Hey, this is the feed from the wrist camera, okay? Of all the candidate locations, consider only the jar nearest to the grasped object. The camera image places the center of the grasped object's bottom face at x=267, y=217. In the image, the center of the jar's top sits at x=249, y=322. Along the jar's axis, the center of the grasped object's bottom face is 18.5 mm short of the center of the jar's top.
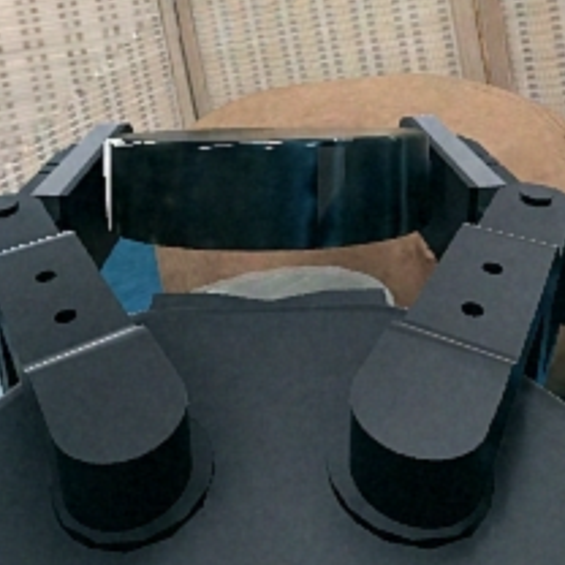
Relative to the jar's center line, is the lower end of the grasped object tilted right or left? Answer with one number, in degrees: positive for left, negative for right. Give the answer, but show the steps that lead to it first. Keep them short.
Lower end at x=267, y=217
10 mm back along its center line: x=266, y=168
If it were straight, that would be at x=257, y=169
The difference has a component of 9.5 px right
At about 4.89 px/mm, that's 9.5 / 4.89 = 1.9 mm
Its upper end leans asin(1.9 / 10) = 11° that way, so its lower end points left
So: 11
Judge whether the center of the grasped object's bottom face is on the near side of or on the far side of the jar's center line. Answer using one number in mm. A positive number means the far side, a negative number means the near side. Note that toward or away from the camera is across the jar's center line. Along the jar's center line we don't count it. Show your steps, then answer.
Lower end at x=267, y=217, jar at x=249, y=322
Gap along the axis ≈ 18.5 mm
Pushed straight on, it lands at x=286, y=303
Its miss has a component of 10.1 px to the far side
Scale that way ≈ 2.03 px/mm
Offset = 10.1 / 2.03 = 5.0 mm
So: 5.0
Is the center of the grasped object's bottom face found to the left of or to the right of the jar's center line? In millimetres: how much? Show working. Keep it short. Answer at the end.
Lower end at x=267, y=217, jar at x=249, y=322
Gap along the axis ≈ 18.5 mm
Pushed straight on, it lands at x=286, y=303
Its miss has a component of 40.2 px right
Scale that way ≈ 4.94 px/mm
Offset = 40.2 / 4.94 = 8.1 mm
So: right, 8.1 mm
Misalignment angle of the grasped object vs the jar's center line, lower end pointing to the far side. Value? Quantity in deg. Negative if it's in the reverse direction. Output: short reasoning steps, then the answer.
If it were straight, the grasped object would be seen about 75° from end-on
It's seen about 80° from end-on
Its upper end leans 80 - 75 = 5° to the far side, so its lower end points to the near side
So: -5
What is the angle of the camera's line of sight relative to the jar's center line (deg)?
67°
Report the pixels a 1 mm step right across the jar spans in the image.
5.1
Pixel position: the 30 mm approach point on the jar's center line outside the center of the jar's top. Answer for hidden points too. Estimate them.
x=217, y=176
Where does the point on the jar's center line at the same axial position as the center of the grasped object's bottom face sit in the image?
x=229, y=232
